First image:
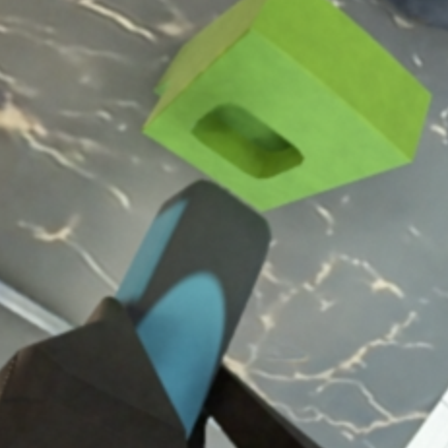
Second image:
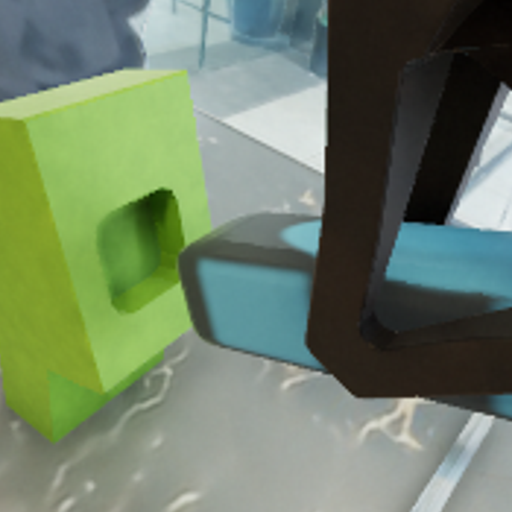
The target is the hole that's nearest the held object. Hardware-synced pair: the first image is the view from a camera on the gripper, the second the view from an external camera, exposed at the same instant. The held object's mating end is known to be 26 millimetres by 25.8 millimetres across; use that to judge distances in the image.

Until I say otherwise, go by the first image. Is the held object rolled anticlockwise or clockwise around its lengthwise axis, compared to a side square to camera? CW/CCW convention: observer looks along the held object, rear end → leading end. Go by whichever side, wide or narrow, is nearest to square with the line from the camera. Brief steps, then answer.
Across its leading end, its midline runs from (186, 183) to (255, 231)
Square to the camera, that would run from (181, 189) to (261, 226)
So it's rolled about 20° clockwise
So: Clockwise
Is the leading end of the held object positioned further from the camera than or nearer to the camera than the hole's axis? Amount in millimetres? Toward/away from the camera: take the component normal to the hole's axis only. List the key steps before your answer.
The first image: leading end at (221, 207), hole at (245, 144)
The second image: leading end at (212, 274), hole at (146, 251)
Let g be the gap along the axis, d the offset away from the first image's camera, and s the offset to the right in the first image
s ≈ 1.9 mm
In the first image it looks 17.8 mm out along the axis: 0.86 g + 0.51 d = 17.8
In the second image it looks 1.5 mm across the axis (down is positive): 0.6 d - 0.8 s = 1.5
Solving: g = 17.7 mm, d = 5.0 mm
So: 5.0 mm further
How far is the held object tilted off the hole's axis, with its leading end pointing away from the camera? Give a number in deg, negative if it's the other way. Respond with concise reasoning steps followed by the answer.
If it were straight, the held object would be seen about 67° from end-on
It's seen about 61° from end-on
Its rear end leans 67 - 61 = 6° nearer to the camera, so its leading end points further from the camera
So: 6
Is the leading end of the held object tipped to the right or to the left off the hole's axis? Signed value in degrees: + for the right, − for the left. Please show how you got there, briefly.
Leading end at (221, 207)
30 mm back along its center line: (175, 307)
If it were straight, that would be at (172, 308)
The difference has a component of 2.0 px to the right
At about 4.09 px/mm, that's 2.0 / 4.09 = 0.5 mm
Its rear end leans asin(0.5 / 30) = 1° that way, so its leading end points to the left
So: -1
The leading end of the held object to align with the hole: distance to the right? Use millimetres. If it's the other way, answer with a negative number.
-1.9
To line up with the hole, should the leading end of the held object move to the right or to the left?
Left
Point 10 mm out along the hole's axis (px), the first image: (230, 173)
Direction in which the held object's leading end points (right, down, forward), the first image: [0.41, -0.87, 0.29]
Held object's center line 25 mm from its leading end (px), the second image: (301, 288)
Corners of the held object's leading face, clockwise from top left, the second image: (167, 252), (234, 213), (250, 292), (190, 338)
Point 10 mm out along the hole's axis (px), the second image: (176, 258)
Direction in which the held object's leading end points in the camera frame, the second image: [-0.78, -0.12, 0.61]
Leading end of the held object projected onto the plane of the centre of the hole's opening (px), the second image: (158, 260)
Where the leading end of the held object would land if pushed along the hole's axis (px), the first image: (247, 155)
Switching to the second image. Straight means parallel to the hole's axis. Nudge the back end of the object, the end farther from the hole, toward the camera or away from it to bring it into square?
Away from it
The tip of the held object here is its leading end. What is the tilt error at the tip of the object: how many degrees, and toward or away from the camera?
4° away from the camera
